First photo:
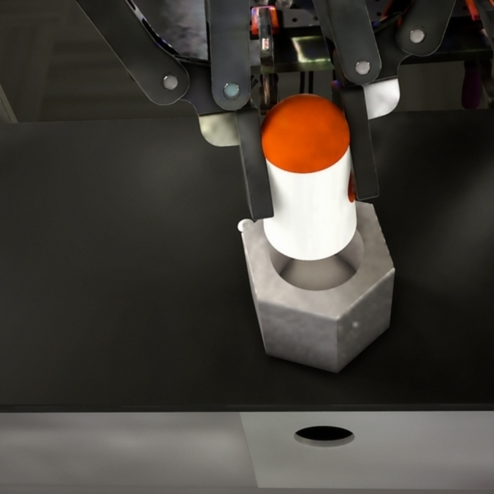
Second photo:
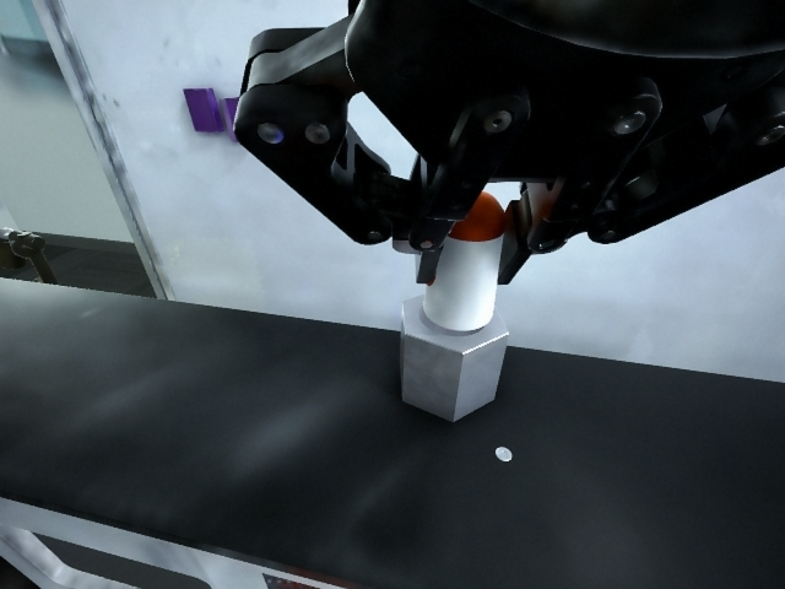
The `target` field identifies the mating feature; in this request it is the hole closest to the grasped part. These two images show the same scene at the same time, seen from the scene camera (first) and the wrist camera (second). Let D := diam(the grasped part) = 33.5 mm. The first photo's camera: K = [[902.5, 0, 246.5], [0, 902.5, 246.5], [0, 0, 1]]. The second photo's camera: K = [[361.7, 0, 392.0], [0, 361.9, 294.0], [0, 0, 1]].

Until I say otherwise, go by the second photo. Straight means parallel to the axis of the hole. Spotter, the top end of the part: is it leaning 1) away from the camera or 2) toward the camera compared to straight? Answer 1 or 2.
2
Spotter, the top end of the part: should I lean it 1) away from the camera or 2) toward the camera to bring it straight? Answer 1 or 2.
1
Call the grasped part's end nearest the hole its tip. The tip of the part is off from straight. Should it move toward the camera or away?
toward
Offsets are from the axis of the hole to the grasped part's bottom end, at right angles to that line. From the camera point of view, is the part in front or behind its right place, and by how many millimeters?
In front, 5.9 mm
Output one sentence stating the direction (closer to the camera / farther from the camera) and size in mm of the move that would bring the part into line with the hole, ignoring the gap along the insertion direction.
Move it 5.9 mm farther from the camera.
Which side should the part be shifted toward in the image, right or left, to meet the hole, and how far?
Left, 2.1 mm
